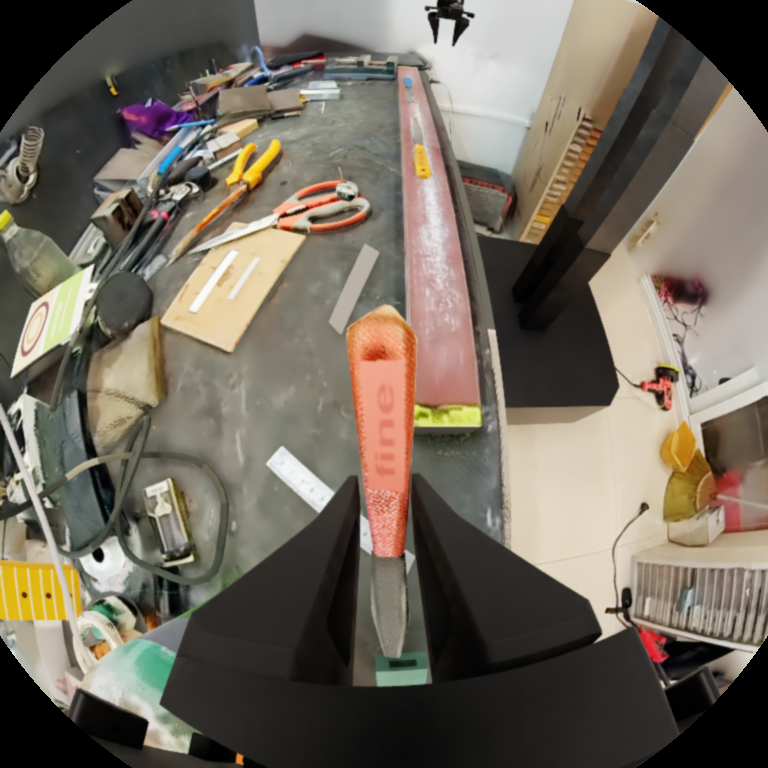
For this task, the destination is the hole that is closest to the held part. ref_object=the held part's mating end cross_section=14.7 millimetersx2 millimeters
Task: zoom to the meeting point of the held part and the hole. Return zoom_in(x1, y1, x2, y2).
zoom_in(340, 590, 440, 690)
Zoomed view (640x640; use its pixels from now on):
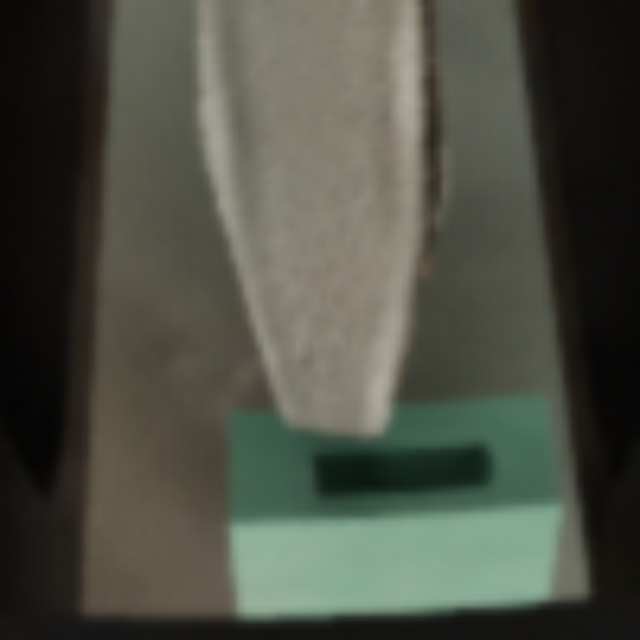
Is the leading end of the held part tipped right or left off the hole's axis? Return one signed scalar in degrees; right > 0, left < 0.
0
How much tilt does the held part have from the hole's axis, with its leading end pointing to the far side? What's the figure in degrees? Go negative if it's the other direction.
4
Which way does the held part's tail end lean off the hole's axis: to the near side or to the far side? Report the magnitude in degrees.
Near side, 4°
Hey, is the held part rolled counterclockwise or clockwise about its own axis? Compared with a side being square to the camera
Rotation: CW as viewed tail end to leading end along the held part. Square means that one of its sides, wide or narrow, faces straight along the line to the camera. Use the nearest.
Clockwise
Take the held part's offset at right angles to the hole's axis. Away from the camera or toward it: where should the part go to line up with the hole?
Away from it
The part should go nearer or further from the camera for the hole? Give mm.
Further, 3.5 mm.
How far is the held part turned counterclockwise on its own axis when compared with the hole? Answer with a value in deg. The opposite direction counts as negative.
-13
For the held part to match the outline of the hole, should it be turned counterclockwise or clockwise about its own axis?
Counterclockwise
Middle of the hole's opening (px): (401, 471)
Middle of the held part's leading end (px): (333, 427)
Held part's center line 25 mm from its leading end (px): (330, 308)
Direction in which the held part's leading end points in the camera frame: [0.03, 0.97, 0.25]
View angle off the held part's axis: 26°
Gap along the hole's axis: 16.1 mm
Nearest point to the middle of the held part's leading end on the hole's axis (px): (403, 397)
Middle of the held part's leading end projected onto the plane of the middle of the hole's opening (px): (335, 500)
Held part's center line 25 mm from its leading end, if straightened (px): (330, 294)
